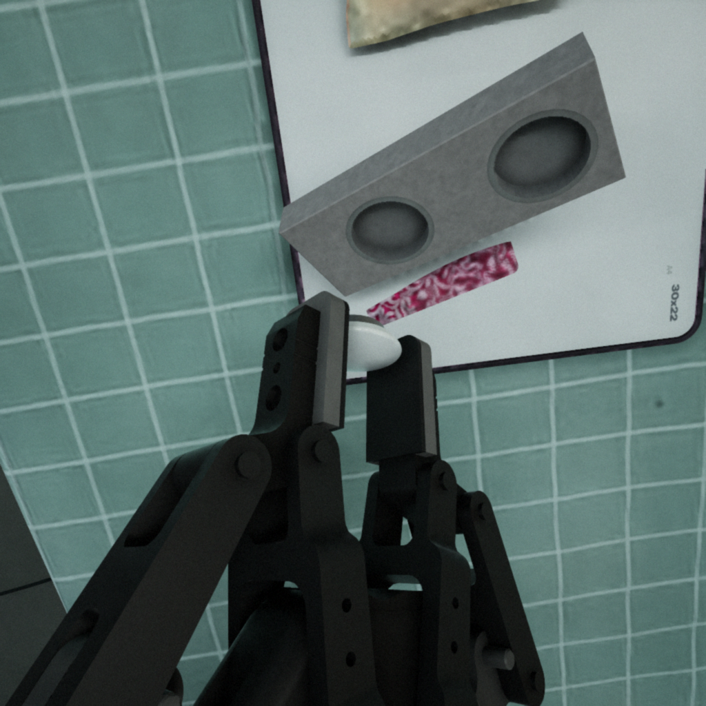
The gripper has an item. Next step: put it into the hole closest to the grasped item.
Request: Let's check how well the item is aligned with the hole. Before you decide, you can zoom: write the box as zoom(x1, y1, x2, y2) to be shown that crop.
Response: zoom(210, 50, 530, 370)
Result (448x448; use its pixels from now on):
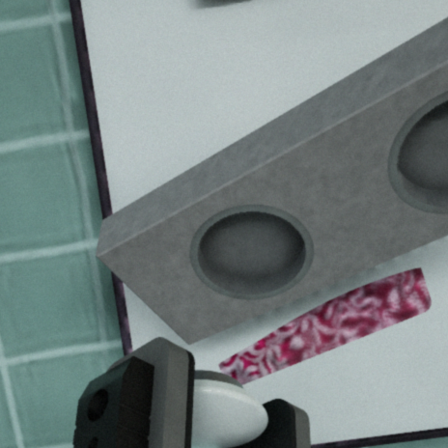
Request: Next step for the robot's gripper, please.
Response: Tilt the item's rear end 8.0° toward the viewer, pivoting on its leading end. Shift the item 11.4 mm to the right and 10.8 mm away from the viewer. Then push it straight in.
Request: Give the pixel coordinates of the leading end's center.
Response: [200, 392]
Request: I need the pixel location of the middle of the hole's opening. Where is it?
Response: [251, 255]
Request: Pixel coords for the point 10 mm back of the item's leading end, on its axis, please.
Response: [199, 433]
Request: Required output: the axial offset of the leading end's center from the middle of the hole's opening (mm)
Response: 56.1 mm
